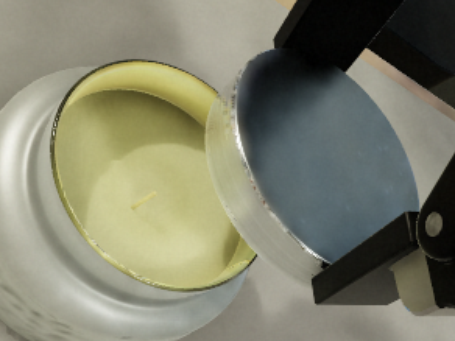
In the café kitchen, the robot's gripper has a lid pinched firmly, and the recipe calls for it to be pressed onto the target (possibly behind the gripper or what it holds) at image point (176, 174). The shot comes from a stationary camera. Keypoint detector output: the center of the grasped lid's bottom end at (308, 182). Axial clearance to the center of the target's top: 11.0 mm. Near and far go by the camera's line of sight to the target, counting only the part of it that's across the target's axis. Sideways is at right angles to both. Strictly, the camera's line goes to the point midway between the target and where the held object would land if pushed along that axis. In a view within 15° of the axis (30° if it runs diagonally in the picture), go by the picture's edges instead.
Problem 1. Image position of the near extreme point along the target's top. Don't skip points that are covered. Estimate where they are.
(77, 229)

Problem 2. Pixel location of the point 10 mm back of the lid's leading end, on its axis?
(332, 164)

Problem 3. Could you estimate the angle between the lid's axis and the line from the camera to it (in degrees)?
51 degrees

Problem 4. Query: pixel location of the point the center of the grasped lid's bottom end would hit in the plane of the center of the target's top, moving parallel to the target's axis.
(283, 195)

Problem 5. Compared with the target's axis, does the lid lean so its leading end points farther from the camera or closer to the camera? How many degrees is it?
closer, 7 degrees

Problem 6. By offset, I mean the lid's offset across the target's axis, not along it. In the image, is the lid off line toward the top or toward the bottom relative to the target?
Toward the bottom

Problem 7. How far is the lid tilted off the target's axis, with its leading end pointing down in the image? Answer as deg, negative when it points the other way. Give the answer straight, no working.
6

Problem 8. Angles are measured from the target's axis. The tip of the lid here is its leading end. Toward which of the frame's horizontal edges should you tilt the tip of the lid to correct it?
Toward the top edge

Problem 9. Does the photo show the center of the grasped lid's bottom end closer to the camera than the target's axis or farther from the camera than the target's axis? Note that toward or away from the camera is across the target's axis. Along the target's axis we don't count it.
farther

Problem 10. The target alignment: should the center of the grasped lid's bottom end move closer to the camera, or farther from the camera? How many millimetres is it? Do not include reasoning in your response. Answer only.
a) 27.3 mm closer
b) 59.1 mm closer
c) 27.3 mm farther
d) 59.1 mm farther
a
